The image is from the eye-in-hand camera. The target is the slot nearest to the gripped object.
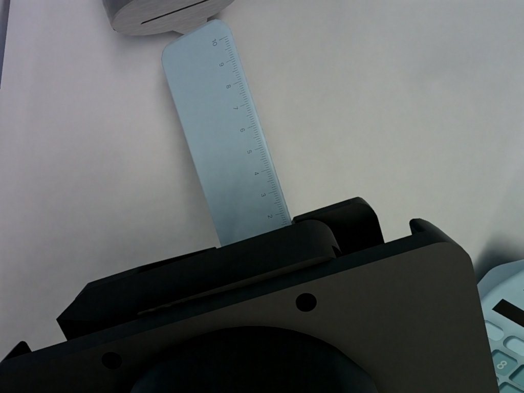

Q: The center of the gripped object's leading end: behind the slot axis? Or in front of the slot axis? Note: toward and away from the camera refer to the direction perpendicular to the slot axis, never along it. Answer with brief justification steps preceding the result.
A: Leading end at (188, 31), slot at (178, 10)
Gap along the axis ≈ 13.0 mm
Pushed straight in, it lands at (178, 1)
Its miss has a component of 7.9 px toward the viewer
Scale that way ≈ 0.71 px/mm
Offset = 7.9 / 0.71 = 11.1 mm
So: in front
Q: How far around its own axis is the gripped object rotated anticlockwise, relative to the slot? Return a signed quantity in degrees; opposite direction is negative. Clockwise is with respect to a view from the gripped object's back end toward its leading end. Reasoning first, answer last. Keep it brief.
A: Across its leading end, its midline runs from (162, 45) to (217, 16)
Matched to the slot, that would run from (157, 42) to (220, 20)
So it's rolled about 19° anticlockwise
So: 19
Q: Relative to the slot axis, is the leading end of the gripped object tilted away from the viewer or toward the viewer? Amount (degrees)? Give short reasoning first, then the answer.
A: If it were straight, the gripped object would be seen about 77° from end-on
It's seen about 67° from end-on
Its back end leans 77 - 67 = 10° toward the viewer, so its leading end points away from the viewer
So: away, 10 degrees
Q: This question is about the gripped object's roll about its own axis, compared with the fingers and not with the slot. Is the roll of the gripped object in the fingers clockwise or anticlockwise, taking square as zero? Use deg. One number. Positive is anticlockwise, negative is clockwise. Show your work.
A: Across its leading end, its midline runs from (162, 45) to (217, 16)
Square in the fingers, that would run from (157, 43) to (220, 20)
So it's rolled about 18° anticlockwise
So: 18
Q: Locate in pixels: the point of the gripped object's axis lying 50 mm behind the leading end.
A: (223, 138)
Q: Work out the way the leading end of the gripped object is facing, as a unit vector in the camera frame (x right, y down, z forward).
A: [-0.31, -0.95, -0.03]
